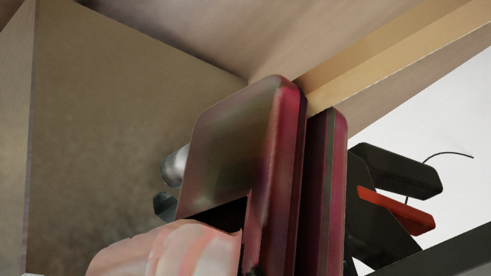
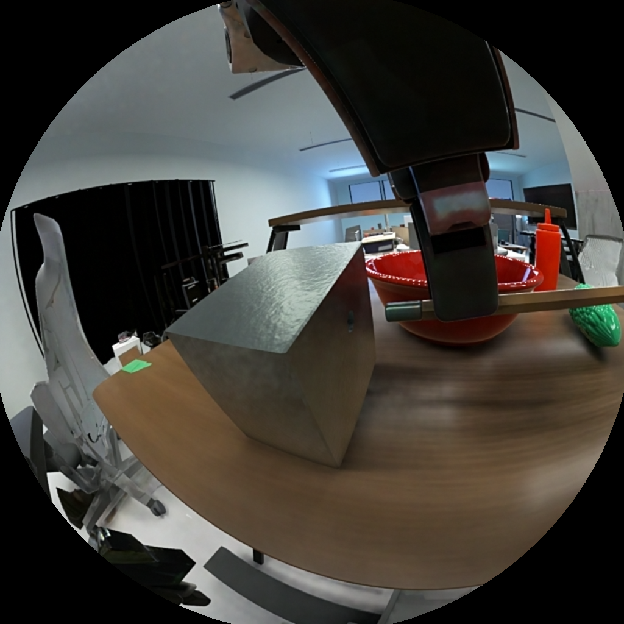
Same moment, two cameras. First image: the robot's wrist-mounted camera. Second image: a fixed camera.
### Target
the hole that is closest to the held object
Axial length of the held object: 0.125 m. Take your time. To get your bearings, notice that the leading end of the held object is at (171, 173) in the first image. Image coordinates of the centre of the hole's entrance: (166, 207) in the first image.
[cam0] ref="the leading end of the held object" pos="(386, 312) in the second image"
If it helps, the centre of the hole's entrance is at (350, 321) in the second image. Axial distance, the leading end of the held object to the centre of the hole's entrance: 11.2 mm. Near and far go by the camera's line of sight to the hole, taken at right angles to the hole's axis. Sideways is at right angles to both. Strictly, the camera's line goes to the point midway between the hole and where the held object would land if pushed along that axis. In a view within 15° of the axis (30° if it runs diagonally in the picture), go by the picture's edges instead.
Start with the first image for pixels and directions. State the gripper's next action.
Swing the held object's tail end 4 degrees up in the image and 4 degrees away from the camera, pivoting on its leading end. Shift the held object 5.3 mm down in the image and 5.0 mm away from the camera. Then push it straight in.
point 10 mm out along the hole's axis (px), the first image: (195, 188)
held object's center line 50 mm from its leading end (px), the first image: (378, 56)
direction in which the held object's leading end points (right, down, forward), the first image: [-0.68, 0.38, 0.63]
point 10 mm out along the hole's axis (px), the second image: (379, 322)
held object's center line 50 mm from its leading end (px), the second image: (519, 302)
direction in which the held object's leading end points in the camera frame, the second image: [-0.87, 0.07, 0.49]
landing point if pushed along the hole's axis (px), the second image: (356, 311)
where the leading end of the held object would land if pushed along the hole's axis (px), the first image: (139, 196)
